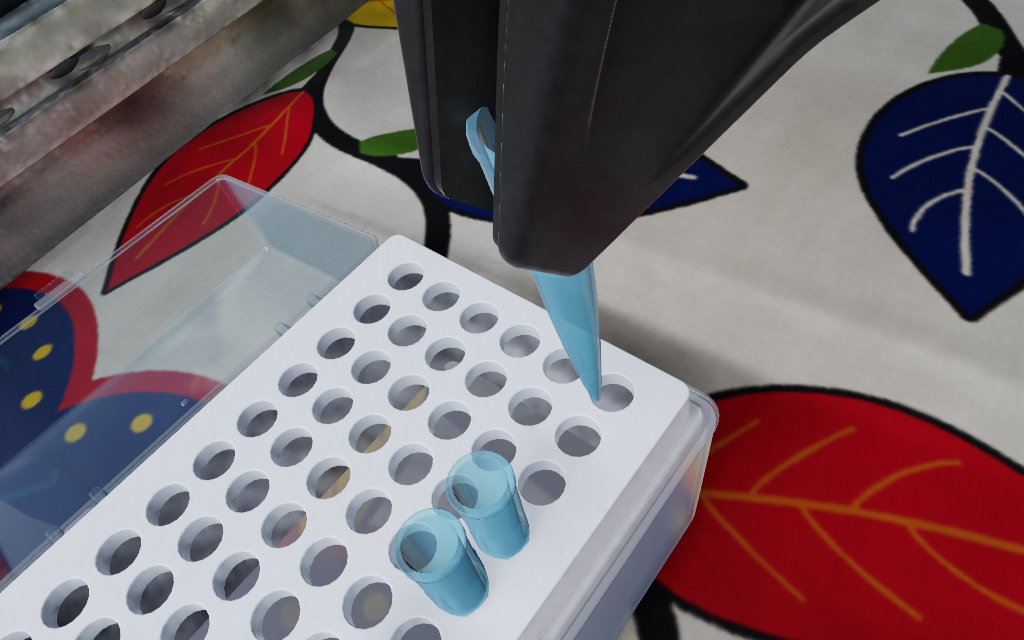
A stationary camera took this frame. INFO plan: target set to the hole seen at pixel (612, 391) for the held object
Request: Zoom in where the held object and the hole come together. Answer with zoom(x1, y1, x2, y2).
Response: zoom(480, 240, 730, 490)
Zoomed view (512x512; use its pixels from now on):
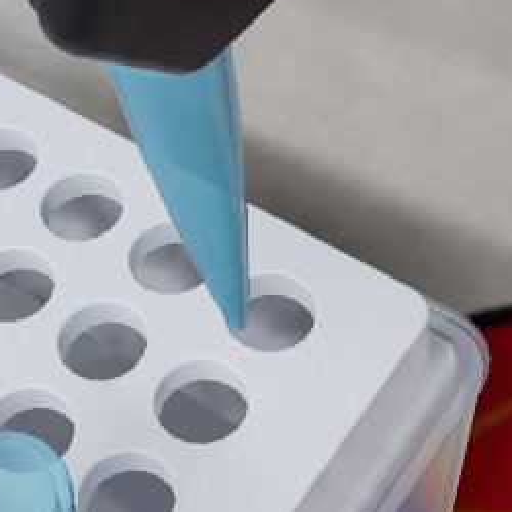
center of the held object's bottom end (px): (238, 323)
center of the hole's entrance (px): (270, 310)
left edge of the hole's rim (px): (224, 313)
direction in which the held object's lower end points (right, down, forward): [0.19, 0.42, 0.89]
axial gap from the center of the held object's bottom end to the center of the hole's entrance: 2.6 mm
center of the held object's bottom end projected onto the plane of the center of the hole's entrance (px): (240, 338)
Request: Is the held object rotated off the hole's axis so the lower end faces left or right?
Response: right
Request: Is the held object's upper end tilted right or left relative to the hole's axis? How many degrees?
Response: 2 deg left
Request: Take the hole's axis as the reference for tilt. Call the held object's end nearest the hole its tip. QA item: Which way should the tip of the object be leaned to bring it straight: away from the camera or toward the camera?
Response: The tip should be leaned 12° toward the camera.
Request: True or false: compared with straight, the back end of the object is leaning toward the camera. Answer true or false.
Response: true
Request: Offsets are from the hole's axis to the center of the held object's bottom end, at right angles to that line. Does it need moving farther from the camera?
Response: Yes.
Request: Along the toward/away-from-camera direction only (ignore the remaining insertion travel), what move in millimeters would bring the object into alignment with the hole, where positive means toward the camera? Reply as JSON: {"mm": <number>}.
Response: {"mm": -2.6}
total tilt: 12 deg
